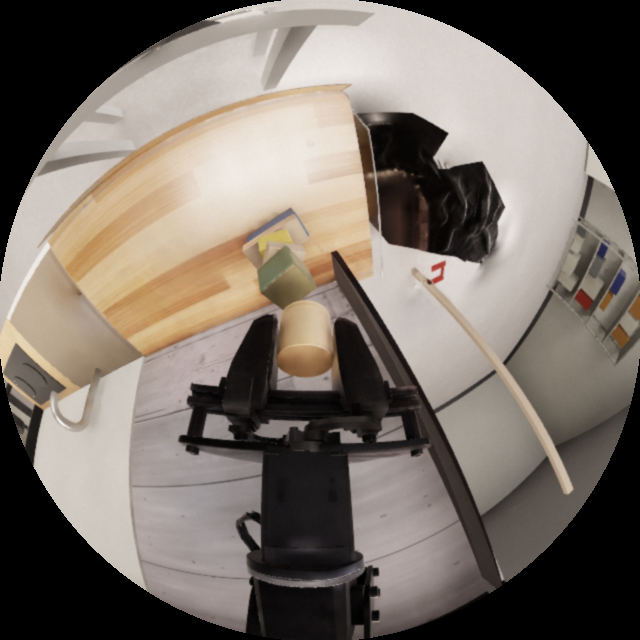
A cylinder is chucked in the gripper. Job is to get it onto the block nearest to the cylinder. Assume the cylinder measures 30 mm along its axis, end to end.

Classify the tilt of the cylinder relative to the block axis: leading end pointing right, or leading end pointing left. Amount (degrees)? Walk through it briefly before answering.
Leading end at (305, 318)
30 mm back along its center line: (304, 362)
If it were straight, that would be at (321, 359)
The difference has a component of 16.4 px left
At about 2.08 px/mm, that's 16.4 / 2.08 = 7.9 mm
Its back end leans asin(7.9 / 30) = 15° that way, so its leading end points right
Final answer: 15° right
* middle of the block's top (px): (289, 289)
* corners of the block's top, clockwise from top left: (259, 292), (294, 263), (318, 287), (285, 313)
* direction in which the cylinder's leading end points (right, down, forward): [-0.03, -0.70, 0.71]
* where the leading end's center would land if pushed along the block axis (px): (294, 288)
